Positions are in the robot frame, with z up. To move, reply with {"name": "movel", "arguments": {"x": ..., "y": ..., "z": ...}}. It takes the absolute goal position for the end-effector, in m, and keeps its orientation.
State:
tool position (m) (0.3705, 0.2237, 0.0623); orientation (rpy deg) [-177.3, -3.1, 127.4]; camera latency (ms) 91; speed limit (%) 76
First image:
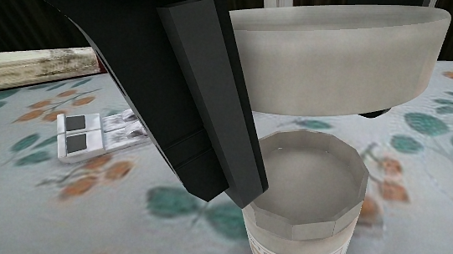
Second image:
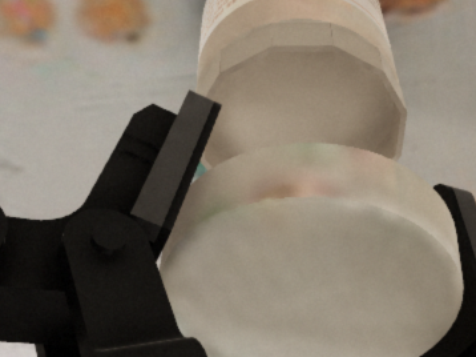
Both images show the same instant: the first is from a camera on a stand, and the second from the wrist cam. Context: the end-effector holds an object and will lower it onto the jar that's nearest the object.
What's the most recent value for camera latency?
91 ms

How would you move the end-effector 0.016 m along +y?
{"name": "movel", "arguments": {"x": 0.3705, "y": 0.2397, "z": 0.0623}}
